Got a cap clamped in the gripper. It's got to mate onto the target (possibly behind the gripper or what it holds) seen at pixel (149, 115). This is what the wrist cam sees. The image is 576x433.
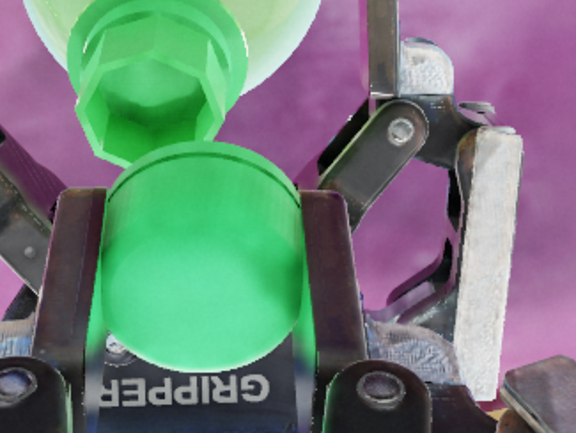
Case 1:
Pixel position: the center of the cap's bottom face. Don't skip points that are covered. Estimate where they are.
[204, 224]

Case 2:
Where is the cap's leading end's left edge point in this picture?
[102, 215]

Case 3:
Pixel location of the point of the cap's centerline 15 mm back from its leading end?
[199, 293]

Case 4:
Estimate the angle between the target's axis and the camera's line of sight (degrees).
32.4 deg

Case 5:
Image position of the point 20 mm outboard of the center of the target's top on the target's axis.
[139, 185]

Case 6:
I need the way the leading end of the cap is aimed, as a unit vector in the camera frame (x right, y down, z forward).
[-0.02, -0.49, 0.87]

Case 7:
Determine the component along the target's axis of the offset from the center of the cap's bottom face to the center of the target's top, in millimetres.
29 mm

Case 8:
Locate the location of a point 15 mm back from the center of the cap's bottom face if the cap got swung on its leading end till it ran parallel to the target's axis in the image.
[199, 291]

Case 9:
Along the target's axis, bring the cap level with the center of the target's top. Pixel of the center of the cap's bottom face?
[211, 119]

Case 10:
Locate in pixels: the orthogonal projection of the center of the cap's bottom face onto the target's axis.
[134, 220]

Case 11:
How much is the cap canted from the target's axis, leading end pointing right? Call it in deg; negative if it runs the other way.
-0.2

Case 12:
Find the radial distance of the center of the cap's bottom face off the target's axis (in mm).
10 mm
